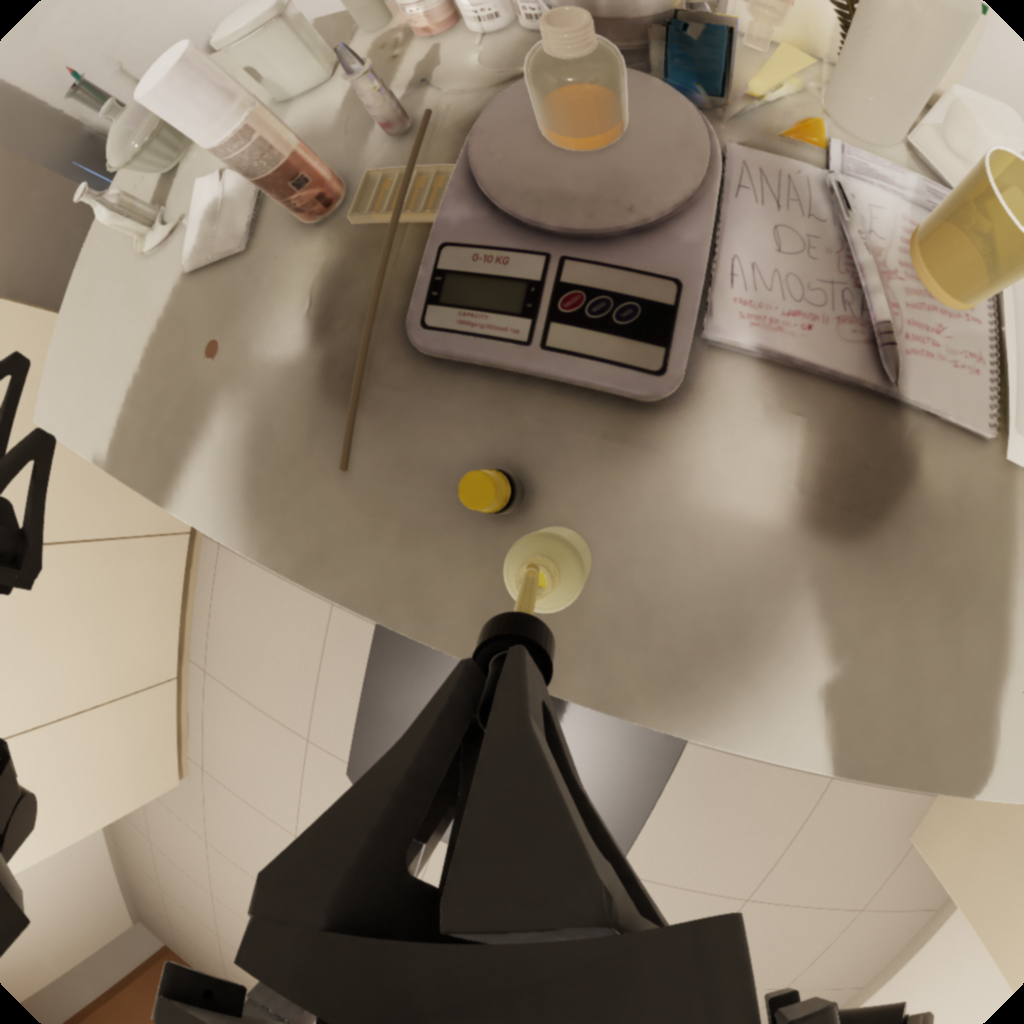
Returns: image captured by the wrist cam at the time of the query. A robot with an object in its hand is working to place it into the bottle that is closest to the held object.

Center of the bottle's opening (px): (533, 582)
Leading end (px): (533, 566)
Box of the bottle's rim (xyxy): [520, 569, 546, 595]
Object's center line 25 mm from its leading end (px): (527, 592)
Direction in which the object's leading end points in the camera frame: [0.12, -0.28, 0.95]
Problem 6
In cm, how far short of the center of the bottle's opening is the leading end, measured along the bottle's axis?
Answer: Can't tell exactly from nearly end-on: about 0 to 0.7 cm. A look from the side would settle it.
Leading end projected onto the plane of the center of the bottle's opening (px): (534, 565)
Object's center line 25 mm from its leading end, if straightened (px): (520, 575)
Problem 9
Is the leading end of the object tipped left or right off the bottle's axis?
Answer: Left
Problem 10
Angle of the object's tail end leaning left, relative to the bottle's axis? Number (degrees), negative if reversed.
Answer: -6.0
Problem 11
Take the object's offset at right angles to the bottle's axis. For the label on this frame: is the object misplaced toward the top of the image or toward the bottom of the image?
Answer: Top
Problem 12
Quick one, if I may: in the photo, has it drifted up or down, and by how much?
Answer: Up, 7 mm
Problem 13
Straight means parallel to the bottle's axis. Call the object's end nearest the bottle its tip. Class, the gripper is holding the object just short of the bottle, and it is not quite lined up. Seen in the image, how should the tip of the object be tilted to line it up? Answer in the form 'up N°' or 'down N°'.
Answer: down 14.6°
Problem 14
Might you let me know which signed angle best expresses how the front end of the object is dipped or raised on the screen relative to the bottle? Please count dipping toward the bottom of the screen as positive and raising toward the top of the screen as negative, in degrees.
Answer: -14.6°
